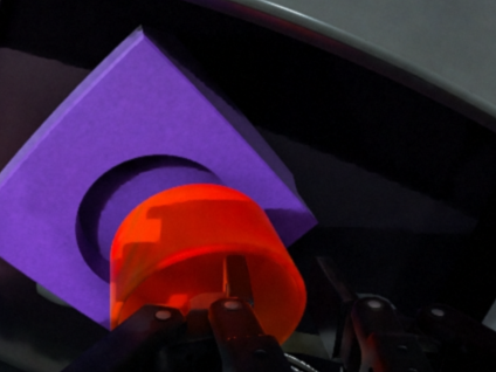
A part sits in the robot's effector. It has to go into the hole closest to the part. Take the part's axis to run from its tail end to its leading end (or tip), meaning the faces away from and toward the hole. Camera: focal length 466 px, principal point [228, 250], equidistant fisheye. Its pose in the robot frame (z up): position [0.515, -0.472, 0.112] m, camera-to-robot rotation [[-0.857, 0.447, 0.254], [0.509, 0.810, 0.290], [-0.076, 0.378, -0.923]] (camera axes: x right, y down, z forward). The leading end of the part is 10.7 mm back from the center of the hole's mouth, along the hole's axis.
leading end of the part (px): [192, 249]
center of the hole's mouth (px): [157, 231]
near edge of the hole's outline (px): [142, 156]
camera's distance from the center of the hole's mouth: 17.0 cm
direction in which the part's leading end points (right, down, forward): [-0.23, -0.65, 0.73]
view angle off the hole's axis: 32 degrees
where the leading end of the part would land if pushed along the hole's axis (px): [188, 233]
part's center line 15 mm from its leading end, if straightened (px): [198, 275]

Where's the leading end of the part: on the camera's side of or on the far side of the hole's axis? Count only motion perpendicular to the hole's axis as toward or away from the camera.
far side

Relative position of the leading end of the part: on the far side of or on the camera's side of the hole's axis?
far side

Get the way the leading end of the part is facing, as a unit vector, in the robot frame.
[0.09, -0.43, -0.90]

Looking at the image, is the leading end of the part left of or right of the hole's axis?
right

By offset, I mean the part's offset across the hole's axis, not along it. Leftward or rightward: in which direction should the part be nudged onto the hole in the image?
Leftward

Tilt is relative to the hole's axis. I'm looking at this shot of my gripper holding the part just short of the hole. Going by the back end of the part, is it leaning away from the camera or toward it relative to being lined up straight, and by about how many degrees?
Away from the camera, 7°

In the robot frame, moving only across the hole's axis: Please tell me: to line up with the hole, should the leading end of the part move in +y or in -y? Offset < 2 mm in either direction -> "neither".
-y
